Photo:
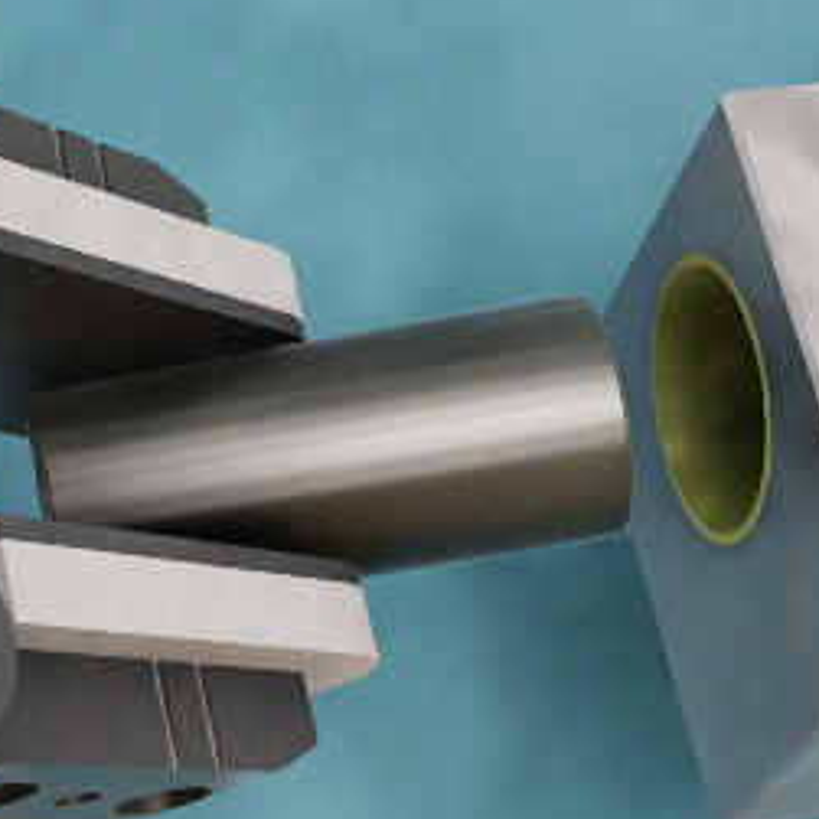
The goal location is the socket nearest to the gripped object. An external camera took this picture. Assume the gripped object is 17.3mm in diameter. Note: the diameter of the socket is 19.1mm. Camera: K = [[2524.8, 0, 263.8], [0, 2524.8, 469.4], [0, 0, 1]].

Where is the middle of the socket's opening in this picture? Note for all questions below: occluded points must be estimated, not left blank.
[707, 399]
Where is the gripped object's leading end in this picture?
[598, 414]
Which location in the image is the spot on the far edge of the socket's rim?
[658, 405]
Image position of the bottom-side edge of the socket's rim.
[724, 534]
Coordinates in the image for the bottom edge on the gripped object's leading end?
[619, 536]
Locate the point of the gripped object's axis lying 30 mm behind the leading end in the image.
[177, 487]
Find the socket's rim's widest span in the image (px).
271 px
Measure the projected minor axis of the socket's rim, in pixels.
105 px
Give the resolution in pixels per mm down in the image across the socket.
14.2
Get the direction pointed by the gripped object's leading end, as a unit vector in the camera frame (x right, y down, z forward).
[0.98, -0.17, 0.10]
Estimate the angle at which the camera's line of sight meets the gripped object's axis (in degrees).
76.6 degrees
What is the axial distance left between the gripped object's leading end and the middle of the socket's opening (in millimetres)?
7.8 mm
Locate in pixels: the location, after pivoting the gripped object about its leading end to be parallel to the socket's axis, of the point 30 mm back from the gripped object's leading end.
[180, 466]
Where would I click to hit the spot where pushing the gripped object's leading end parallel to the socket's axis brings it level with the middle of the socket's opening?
[703, 401]
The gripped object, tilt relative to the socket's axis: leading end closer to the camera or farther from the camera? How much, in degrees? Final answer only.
Closer, 6.6 degrees
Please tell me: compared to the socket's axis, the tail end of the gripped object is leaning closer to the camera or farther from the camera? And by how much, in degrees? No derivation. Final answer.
Farther, 6.6 degrees
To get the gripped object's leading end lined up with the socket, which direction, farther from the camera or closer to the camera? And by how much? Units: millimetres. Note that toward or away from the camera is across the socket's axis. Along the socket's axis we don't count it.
Closer, 0.9 mm
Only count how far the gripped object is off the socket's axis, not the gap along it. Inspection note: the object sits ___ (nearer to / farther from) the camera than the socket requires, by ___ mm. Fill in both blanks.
Farther from, 0.9 mm
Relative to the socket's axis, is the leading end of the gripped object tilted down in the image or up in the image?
Up
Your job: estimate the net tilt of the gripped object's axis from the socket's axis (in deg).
7.2 degrees
